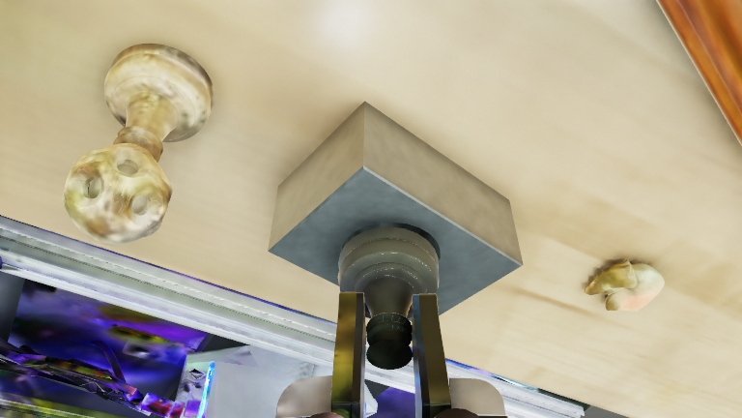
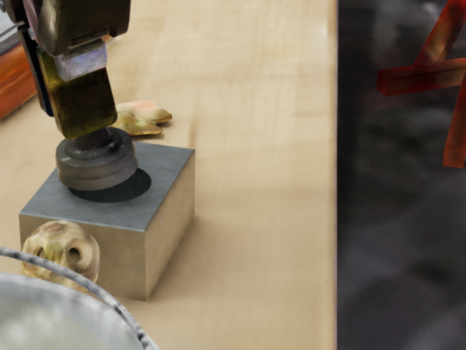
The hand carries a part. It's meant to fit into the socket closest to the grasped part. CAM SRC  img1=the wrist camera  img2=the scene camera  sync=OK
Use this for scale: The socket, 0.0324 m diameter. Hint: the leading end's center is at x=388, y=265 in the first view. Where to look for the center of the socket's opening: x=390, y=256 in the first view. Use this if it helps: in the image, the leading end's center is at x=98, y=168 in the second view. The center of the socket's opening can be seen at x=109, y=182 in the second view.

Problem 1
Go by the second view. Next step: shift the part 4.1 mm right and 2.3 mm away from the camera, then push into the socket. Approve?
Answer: Not yet. Tilt the part's back end 8 degrees right and 3 degrees away from the camera, pivoting on its leading end. Then make that move, and push it straight in.
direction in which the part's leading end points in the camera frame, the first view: [0.01, -0.61, 0.79]
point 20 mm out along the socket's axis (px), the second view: x=107, y=135
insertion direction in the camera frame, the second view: [-0.02, 0.88, 0.47]
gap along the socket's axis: 7.4 mm
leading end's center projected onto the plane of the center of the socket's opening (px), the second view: x=98, y=185
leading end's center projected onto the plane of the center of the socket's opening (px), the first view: x=388, y=246
